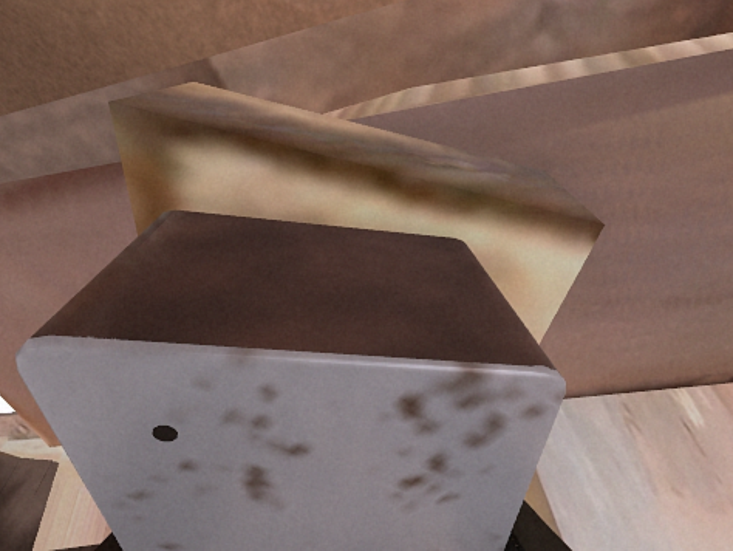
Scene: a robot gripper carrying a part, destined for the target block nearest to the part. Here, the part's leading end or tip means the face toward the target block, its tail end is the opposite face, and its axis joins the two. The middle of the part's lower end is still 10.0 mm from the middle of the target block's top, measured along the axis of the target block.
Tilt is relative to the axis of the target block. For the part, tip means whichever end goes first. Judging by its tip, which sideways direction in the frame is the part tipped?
Left
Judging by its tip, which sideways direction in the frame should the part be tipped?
Right
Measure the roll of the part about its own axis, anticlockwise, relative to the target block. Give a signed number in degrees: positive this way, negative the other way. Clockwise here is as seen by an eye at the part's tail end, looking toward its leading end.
7
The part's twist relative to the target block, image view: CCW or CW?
CCW
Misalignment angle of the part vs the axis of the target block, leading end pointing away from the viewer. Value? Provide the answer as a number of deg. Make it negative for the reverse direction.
4
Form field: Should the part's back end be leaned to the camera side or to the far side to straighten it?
The back end should be leaned 4° to the far side.
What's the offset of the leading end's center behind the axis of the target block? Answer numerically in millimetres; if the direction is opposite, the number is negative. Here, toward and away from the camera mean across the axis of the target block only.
4.4
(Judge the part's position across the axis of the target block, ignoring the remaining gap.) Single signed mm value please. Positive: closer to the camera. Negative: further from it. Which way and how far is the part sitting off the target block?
-4.4
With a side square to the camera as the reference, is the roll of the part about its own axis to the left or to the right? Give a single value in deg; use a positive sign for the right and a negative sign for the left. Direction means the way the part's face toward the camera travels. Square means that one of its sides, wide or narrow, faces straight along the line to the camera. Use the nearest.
-2
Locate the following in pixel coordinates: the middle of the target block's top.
(331, 390)
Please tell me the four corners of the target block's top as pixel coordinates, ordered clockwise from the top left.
(108, 109), (626, 185), (439, 526), (188, 490)
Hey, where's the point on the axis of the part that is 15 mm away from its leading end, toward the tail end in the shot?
(326, 488)
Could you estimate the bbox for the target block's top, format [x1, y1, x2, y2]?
[108, 109, 626, 526]
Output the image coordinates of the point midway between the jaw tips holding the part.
(328, 465)
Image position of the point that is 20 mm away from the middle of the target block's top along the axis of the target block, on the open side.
(321, 459)
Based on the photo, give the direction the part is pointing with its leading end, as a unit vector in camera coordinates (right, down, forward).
[-0.05, -0.47, 0.88]
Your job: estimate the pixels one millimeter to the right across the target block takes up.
3.5
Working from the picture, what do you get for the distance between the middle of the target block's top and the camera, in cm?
11.4 cm
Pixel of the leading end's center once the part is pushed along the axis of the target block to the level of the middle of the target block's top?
(331, 400)
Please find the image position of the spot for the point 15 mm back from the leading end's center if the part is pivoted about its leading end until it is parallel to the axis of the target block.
(318, 490)
